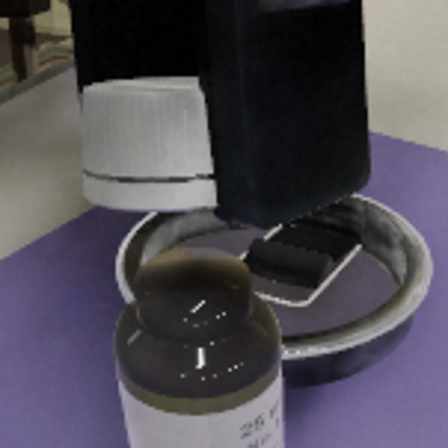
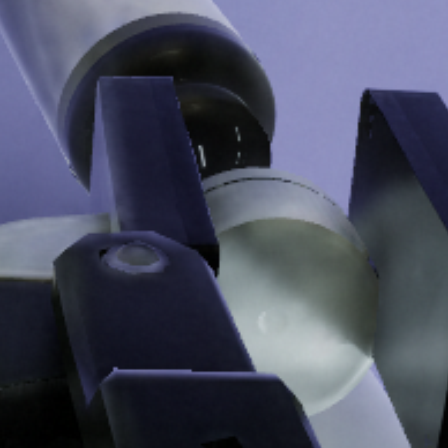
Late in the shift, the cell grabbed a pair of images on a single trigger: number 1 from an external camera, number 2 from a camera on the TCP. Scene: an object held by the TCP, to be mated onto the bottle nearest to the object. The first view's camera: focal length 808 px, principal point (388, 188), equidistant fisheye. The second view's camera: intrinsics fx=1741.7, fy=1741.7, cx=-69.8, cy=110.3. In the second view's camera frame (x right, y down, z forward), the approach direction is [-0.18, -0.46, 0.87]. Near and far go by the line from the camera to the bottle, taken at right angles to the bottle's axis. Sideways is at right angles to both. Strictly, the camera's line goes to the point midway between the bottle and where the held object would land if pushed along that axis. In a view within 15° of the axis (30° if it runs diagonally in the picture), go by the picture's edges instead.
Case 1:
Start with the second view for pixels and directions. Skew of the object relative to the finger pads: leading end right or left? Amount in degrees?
0 degrees
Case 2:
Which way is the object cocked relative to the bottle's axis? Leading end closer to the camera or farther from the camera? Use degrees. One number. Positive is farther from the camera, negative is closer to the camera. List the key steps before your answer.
If it were straight, the object would be seen about 39° from end-on
It's seen about 24° from end-on
Its tail end leans 39 - 24 = 15° closer to the camera, so its leading end points farther from the camera
Answer: 15
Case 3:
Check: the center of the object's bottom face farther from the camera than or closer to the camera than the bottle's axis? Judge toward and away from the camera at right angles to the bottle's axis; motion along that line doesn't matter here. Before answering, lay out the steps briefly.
The second view: leading end at (250, 268), bottle at (199, 170)
The first view: leading end at (171, 192), bottle at (192, 278)
Let g be the gap along the axis, d the offset away from the second view's camera, and s the offset to the right in the second view
s ≈ -1.0 mm
In the second view it looks 10.9 mm out along the axis: 0.58 g + 0.82 d = 10.9
In the first view it looks 10.7 mm out along the axis: 0.83 g - 0.53 d - 0.16 s = 10.7
Solving: g = 14.6 mm, d = 3.0 mm
Answer: Farther
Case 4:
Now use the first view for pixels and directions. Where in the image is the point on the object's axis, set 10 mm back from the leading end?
(169, 111)
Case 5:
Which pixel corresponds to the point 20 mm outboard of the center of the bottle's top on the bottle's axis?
(183, 143)
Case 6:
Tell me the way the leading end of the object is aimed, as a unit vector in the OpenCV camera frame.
[-0.01, 0.98, 0.21]
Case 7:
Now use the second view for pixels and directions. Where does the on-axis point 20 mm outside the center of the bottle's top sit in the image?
(264, 272)
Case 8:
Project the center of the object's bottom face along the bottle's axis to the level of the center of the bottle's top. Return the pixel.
(204, 194)
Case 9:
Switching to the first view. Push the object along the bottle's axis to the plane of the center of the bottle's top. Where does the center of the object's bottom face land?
(179, 290)
